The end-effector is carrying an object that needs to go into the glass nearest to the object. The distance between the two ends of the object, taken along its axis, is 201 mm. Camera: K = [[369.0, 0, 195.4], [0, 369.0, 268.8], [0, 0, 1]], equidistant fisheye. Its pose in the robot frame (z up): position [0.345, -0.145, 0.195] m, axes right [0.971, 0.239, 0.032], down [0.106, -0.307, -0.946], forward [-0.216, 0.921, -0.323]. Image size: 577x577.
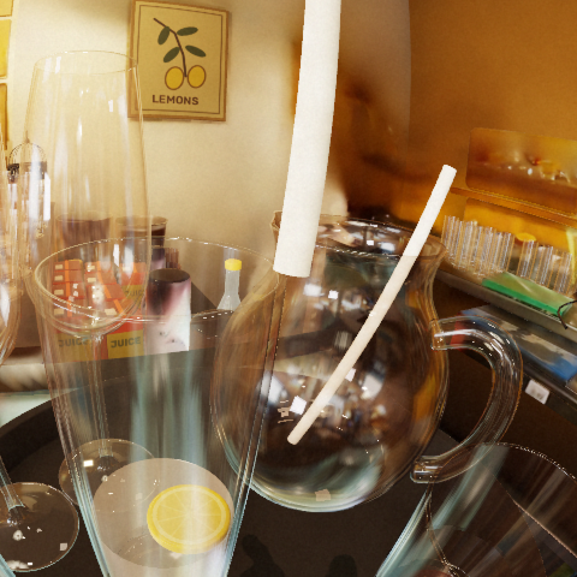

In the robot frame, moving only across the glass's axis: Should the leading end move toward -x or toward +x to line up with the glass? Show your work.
Move to the right ≈ -29.8 mm, along [0.99, 0.16, 0.00]
Move away from the viewer ≈ 7.8 mm, along [-0.16, 0.99, 0.00]
x: -29.8 × 0.99 + 7.8 × -0.16 = -30.8 mm
Answer: -x
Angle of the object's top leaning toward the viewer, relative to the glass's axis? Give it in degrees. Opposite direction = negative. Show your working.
If it were straight, the object would be seen about 72° from end-on
It's seen about 79° from end-on
Its top leans 79 - 72 = 7° away from the viewer, so its leading end points toward the viewer
Answer: -7
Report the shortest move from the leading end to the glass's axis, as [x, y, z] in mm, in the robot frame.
[-30.6, 3.1, 0.0]
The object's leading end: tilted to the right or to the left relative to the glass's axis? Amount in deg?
5 degrees left
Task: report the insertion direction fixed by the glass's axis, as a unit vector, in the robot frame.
[0.00, 0.00, -1.00]
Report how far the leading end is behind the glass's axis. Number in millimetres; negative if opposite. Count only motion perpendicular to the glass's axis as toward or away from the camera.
-7.8
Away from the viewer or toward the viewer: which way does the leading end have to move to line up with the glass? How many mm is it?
7.8 mm away
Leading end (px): [291, 272]
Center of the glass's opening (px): [159, 265]
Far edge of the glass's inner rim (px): [175, 237]
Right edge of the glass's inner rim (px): [277, 272]
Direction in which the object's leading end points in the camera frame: [-0.13, 0.97, 0.22]
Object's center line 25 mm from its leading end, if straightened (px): [302, 153]
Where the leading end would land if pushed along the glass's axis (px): [289, 284]
